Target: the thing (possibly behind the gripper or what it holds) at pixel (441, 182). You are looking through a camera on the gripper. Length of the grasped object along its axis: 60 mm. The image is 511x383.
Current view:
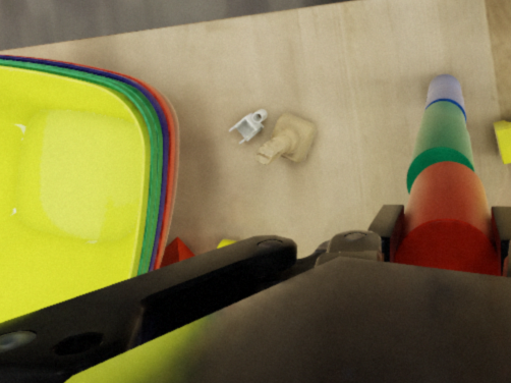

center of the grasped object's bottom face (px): [447, 199]
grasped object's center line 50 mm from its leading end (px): [446, 259]
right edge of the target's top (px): [476, 183]
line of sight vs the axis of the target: 20°
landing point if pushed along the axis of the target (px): [447, 183]
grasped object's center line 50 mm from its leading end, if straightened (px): [447, 270]

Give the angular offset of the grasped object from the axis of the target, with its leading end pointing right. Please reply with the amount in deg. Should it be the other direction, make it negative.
0

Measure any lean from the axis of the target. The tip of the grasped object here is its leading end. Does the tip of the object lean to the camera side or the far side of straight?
It leans to the far side, by 4°.

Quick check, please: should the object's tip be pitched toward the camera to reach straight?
Yes
